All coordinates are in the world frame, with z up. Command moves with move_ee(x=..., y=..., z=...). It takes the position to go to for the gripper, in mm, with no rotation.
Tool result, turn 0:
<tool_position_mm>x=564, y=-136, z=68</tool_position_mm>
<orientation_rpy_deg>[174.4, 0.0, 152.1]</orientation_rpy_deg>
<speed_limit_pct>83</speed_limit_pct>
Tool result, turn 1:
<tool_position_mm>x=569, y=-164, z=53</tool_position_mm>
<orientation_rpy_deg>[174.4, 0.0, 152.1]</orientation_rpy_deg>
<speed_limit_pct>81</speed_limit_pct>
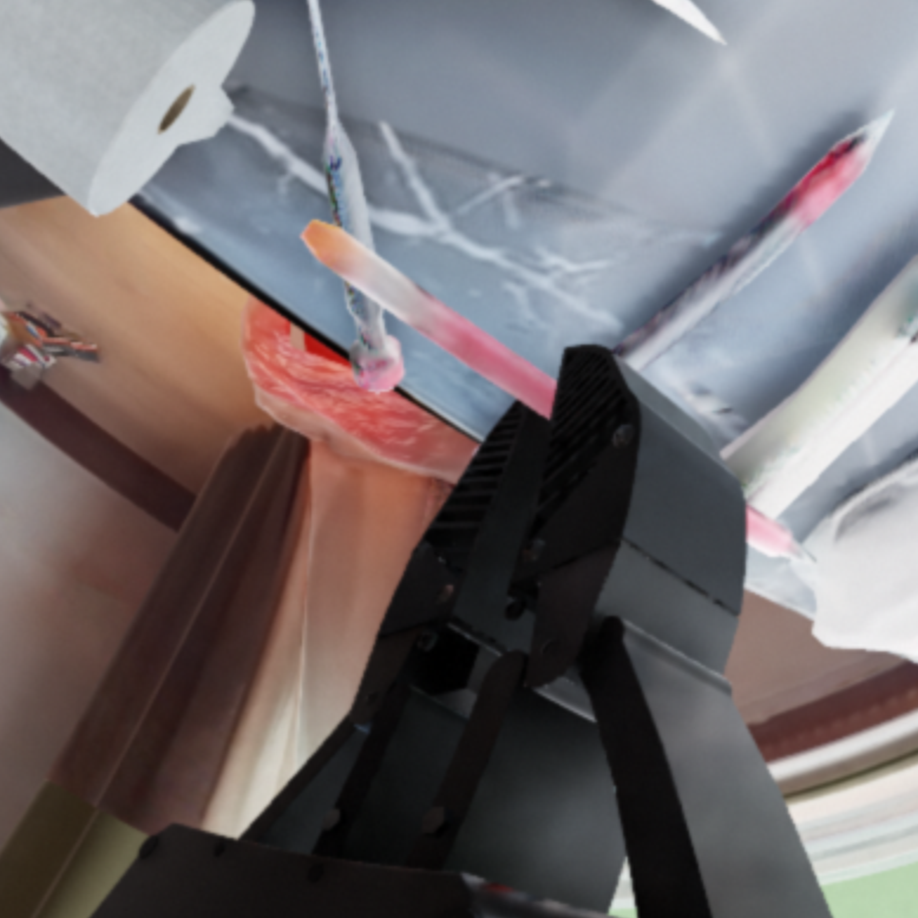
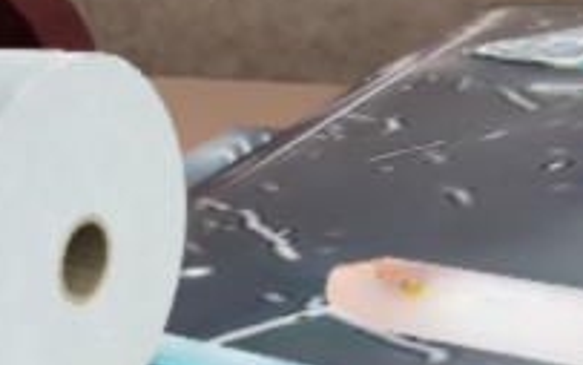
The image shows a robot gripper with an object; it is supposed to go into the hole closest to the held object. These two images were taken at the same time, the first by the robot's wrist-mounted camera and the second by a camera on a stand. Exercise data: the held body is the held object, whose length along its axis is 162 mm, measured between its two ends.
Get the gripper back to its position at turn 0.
move_ee(x=564, y=-136, z=68)
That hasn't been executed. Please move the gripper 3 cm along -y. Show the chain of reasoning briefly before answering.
Now at x=569, y=-164, z=53
Move by x=0, y=-30, z=0
x: 569 + 0 = 569
y: -164 - 30 = -194
z: 53 + 0 = 53
Answer: move_ee(x=569, y=-194, z=53)
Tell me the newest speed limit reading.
81%
